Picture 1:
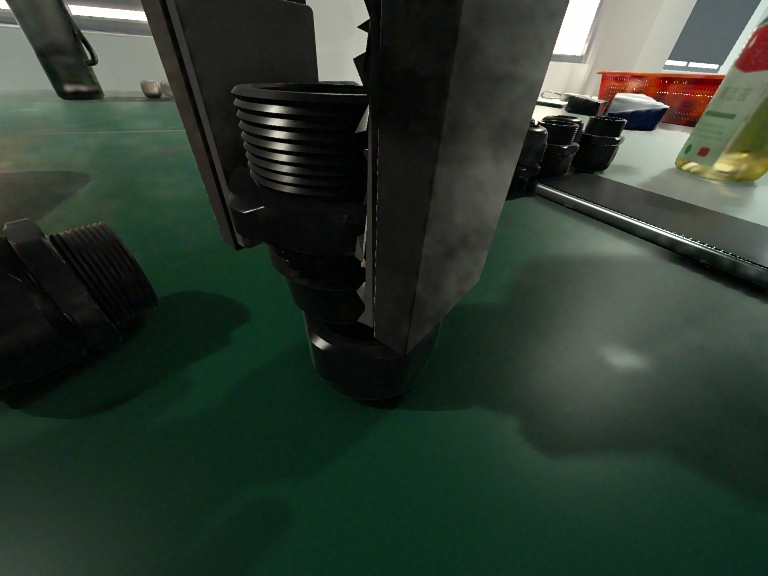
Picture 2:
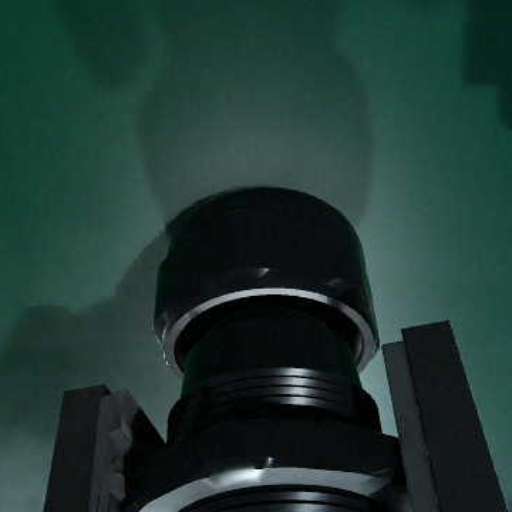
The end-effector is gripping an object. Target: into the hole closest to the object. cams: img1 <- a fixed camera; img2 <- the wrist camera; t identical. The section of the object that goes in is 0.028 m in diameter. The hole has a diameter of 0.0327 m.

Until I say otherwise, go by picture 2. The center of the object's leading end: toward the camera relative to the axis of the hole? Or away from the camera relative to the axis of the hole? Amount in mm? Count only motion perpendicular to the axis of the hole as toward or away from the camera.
8 mm toward
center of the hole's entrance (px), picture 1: [371, 296]
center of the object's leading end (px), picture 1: [346, 297]
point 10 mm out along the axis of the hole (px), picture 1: [372, 267]
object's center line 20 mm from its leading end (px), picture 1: [342, 227]
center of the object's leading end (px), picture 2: [267, 343]
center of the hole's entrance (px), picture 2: [268, 353]
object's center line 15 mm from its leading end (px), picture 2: [272, 424]
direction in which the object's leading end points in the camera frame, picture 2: [-0.01, -0.75, 0.66]
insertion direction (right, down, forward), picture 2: [0.00, -0.75, 0.66]
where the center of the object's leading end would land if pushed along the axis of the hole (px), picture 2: [266, 325]
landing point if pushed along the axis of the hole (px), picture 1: [346, 308]
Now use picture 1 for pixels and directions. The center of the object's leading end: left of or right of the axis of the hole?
left
